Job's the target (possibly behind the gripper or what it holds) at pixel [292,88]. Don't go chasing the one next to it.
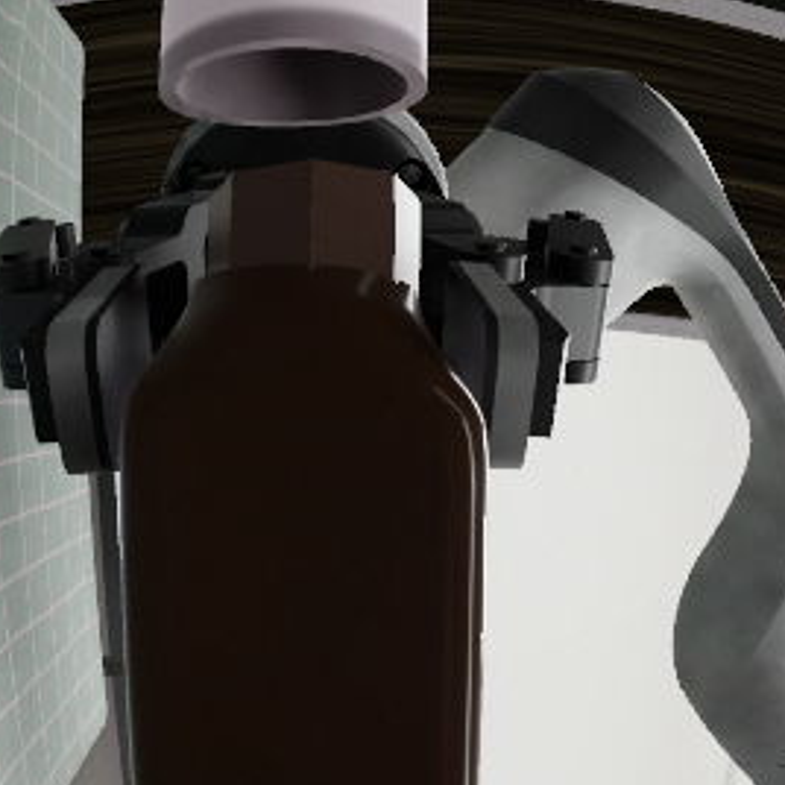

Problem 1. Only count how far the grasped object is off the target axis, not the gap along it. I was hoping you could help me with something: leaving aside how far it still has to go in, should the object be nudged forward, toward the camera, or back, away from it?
forward
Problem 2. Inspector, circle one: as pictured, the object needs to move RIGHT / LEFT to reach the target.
Left
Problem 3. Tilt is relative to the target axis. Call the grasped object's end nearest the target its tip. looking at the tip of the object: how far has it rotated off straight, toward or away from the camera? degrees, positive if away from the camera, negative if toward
+8.1°
